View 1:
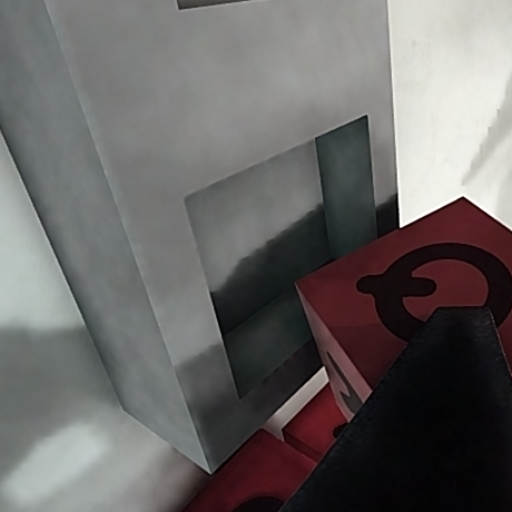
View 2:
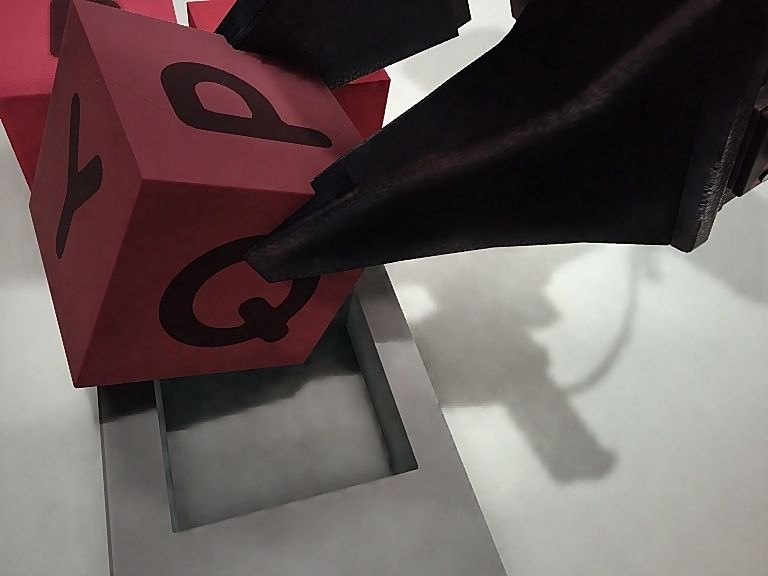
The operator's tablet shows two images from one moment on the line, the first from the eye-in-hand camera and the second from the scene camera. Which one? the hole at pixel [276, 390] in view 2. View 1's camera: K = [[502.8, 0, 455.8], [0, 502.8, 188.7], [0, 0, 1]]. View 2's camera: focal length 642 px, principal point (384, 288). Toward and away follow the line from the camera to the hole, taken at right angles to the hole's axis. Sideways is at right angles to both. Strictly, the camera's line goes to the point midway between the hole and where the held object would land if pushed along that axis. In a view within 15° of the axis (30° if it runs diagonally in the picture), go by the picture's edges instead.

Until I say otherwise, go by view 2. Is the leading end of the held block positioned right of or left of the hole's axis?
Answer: Left

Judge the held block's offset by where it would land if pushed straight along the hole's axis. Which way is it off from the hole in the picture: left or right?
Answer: Left

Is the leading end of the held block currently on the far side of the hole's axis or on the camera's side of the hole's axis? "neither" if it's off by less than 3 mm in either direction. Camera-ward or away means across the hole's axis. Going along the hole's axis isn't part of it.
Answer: Far side

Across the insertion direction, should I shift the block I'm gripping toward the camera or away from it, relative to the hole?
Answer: I should shift it toward the camera.

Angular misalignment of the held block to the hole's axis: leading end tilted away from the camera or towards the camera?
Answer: Towards

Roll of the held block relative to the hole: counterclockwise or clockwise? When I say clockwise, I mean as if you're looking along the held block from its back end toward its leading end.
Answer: Counterclockwise

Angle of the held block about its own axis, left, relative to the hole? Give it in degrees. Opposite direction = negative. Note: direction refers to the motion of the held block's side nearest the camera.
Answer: -9

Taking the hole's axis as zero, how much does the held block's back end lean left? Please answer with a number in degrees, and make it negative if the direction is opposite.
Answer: -22

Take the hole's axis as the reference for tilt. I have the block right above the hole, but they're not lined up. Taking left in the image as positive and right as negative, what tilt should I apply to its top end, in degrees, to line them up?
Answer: 22°
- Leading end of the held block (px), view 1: (398, 300)
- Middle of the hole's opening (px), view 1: (307, 247)
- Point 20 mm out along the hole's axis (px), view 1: (375, 273)
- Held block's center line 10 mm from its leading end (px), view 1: (418, 322)
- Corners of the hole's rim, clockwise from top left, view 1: (182, 197), (367, 114), (380, 277), (239, 400)
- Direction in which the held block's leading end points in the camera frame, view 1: [-0.61, -0.44, 0.66]
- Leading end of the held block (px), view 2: (169, 286)
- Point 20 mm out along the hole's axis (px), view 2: (277, 342)
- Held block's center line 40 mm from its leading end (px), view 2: (228, 143)
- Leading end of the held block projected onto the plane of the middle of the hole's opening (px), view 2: (175, 315)
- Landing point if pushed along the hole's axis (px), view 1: (366, 288)

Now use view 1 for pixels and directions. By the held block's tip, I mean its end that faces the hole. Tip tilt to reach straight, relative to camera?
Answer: 13° toward the camera.

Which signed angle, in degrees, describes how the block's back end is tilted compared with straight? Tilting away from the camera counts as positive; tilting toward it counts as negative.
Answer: -13°

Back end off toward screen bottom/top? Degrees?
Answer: Toward screen bottom, 19°

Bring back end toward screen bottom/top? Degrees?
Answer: Toward screen top, 19°
